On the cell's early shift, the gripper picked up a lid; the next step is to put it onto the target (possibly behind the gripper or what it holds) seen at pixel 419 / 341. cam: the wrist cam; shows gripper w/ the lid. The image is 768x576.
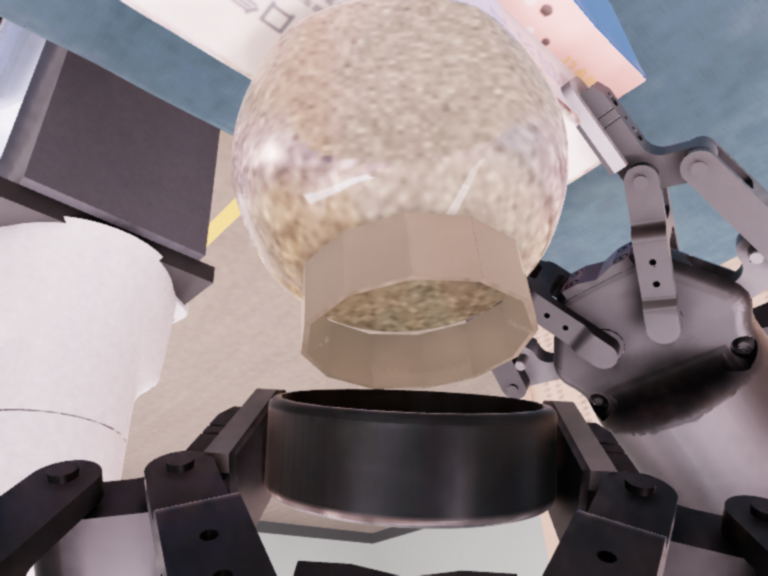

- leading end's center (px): (411, 399)
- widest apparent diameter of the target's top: 238 px
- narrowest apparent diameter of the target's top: 112 px
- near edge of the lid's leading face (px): (398, 413)
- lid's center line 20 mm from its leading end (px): (408, 487)
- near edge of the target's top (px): (413, 275)
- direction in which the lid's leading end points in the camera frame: [0.04, -0.99, 0.10]
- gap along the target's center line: 15 mm
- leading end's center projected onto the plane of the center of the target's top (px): (406, 342)
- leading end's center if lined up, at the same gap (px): (425, 398)

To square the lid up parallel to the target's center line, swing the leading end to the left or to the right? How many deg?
left, 8°

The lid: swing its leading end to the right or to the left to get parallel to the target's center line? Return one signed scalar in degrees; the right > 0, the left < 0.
-8

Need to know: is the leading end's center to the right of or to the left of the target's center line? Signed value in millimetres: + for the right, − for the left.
-3

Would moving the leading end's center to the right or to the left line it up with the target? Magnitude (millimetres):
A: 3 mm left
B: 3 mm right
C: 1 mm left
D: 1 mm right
B

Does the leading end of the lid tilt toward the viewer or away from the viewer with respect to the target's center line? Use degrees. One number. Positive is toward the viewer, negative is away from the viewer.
27

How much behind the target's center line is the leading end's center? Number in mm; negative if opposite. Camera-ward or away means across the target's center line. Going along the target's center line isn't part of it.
0
